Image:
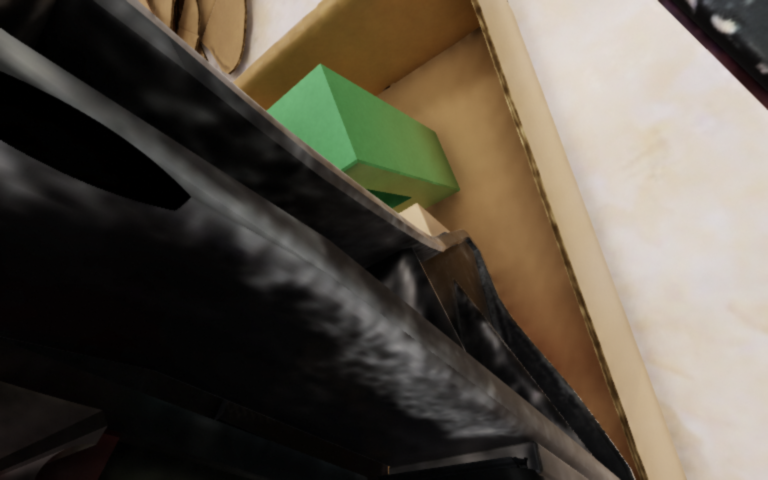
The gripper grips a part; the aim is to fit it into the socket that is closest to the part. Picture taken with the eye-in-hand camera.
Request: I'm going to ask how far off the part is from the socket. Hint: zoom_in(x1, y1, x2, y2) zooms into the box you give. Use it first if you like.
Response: zoom_in(180, 0, 540, 360)
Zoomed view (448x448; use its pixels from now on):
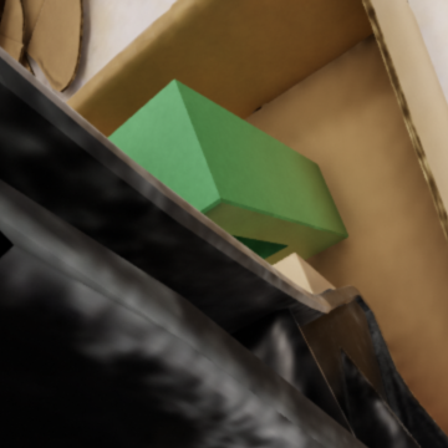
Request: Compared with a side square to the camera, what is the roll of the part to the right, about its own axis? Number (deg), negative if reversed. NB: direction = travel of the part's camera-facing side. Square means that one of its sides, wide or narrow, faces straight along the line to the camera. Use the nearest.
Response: -20
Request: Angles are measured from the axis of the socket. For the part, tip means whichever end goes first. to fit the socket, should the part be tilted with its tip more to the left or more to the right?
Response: left
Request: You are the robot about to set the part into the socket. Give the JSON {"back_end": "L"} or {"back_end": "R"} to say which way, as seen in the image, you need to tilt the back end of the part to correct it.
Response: {"back_end": "R"}
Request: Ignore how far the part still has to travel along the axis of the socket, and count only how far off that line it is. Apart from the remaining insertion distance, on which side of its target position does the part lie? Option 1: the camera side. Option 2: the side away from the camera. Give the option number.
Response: 1
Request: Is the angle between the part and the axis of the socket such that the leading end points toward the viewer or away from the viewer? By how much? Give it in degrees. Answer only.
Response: Away, 18°
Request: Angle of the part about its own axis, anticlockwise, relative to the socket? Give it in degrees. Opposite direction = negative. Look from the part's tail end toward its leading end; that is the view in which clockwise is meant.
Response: -7
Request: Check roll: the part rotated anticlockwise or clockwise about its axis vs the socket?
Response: Clockwise
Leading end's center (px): (274, 297)
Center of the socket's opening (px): (214, 267)
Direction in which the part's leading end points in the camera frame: [-0.28, -0.83, 0.49]
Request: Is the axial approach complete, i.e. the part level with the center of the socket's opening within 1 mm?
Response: No
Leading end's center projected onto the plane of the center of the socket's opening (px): (254, 247)
